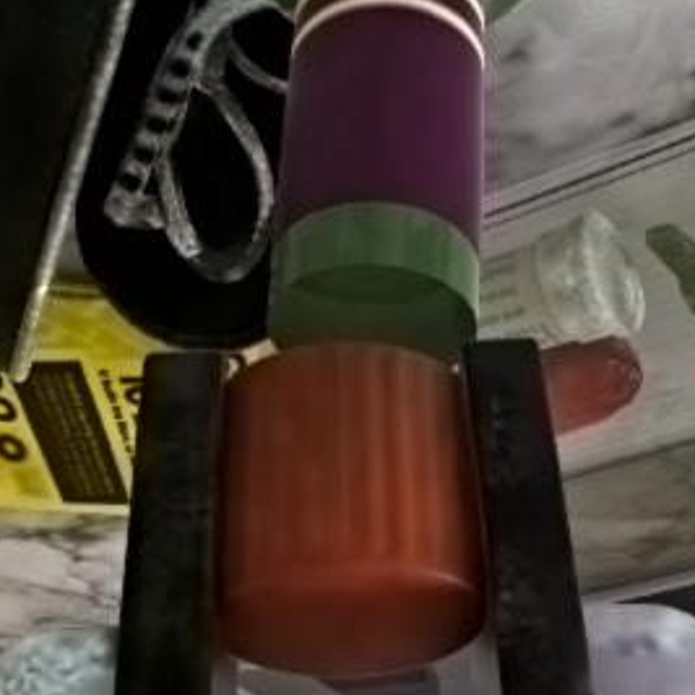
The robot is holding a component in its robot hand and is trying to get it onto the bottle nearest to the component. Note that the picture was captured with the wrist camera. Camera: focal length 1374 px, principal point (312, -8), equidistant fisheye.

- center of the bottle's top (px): (371, 329)
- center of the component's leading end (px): (342, 414)
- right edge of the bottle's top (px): (478, 336)
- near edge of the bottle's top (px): (376, 264)
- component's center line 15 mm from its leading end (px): (346, 560)
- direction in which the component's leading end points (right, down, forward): [-0.01, -0.65, 0.76]
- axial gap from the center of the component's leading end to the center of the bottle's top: 1.08 cm
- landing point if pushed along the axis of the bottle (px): (349, 319)
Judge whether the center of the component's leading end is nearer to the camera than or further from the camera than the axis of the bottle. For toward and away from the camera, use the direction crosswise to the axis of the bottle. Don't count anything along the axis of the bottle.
nearer
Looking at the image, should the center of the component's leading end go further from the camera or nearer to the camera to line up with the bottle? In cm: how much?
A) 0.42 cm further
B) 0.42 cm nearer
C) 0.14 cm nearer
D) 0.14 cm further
D
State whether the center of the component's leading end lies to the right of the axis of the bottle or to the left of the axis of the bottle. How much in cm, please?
left, 0.22 cm
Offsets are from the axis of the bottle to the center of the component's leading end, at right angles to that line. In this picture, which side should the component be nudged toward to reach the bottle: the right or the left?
It should be nudged toward the right.
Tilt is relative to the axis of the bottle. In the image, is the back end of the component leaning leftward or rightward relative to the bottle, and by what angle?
Rightward, 5°
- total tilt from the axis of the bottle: 5°
